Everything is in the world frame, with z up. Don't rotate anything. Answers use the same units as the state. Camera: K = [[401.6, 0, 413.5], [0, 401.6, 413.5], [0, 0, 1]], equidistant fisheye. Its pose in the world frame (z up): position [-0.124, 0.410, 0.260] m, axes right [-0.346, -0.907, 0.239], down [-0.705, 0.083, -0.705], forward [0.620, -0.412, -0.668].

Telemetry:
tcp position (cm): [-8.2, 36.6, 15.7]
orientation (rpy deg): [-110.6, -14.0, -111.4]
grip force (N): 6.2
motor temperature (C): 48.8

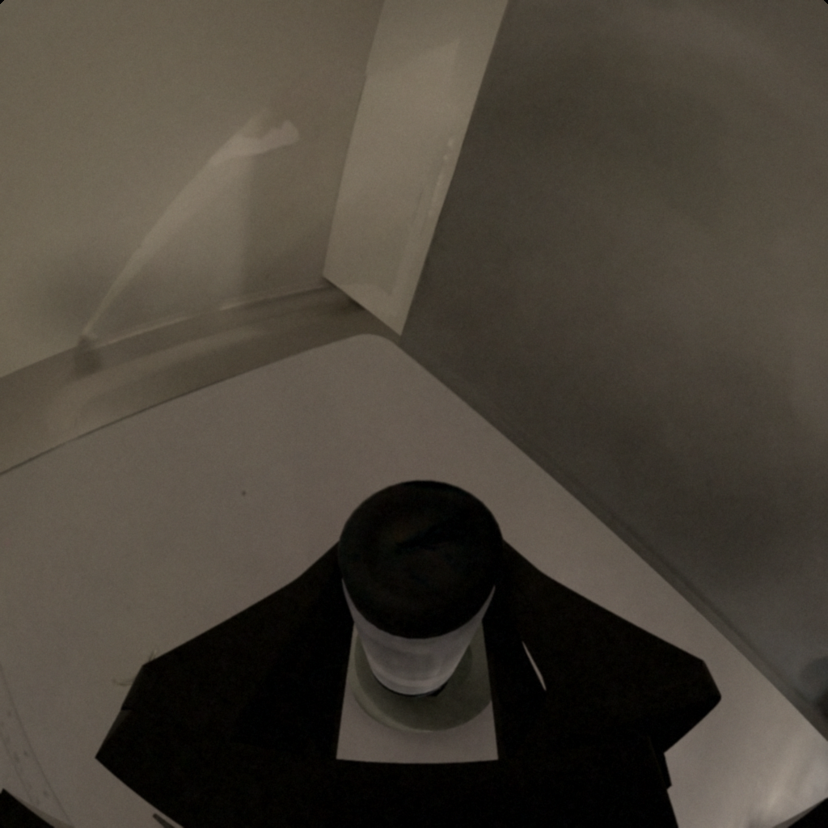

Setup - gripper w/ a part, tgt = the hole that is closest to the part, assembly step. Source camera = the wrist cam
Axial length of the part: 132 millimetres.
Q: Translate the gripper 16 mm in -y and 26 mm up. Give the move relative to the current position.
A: [0.0, -1.6, 2.6]
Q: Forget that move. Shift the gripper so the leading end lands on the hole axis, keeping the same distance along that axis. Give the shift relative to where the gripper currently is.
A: [-0.2, -1.3, 0.0]
